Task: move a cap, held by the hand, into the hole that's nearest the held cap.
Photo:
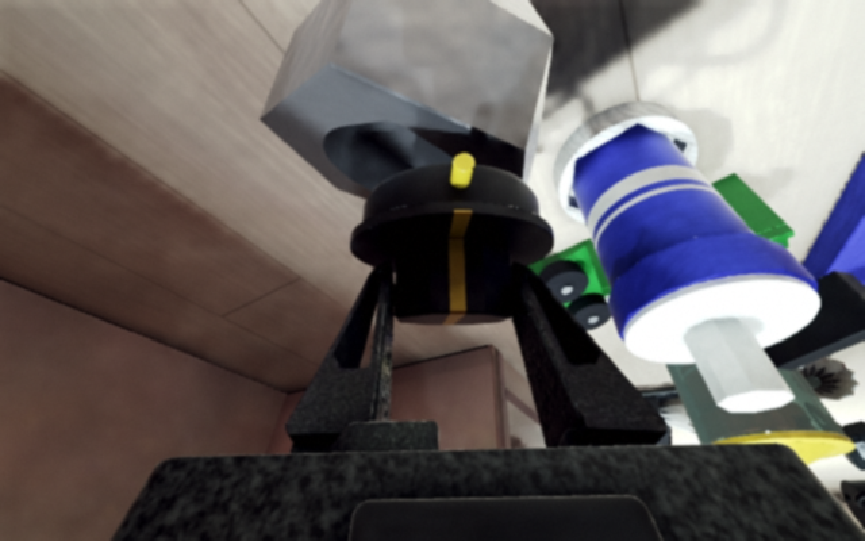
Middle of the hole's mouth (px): x=402, y=176
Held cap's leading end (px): x=449, y=208
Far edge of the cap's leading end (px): x=437, y=237
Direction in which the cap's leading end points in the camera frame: [0.00, -0.97, 0.25]
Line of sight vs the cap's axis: 65 degrees

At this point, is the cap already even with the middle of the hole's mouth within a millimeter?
No
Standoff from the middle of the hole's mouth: 19.2 mm
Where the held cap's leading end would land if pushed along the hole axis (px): x=461, y=166

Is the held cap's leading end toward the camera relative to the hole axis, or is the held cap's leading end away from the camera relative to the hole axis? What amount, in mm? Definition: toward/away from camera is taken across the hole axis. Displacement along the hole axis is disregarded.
Toward, 29.2 mm

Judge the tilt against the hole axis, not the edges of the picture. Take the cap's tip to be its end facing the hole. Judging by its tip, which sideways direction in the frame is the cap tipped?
Left

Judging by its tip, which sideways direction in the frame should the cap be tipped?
Right

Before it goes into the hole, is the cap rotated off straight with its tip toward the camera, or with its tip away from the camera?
It's rotated with its tip away from the camera.

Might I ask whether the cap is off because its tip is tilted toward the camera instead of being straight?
No
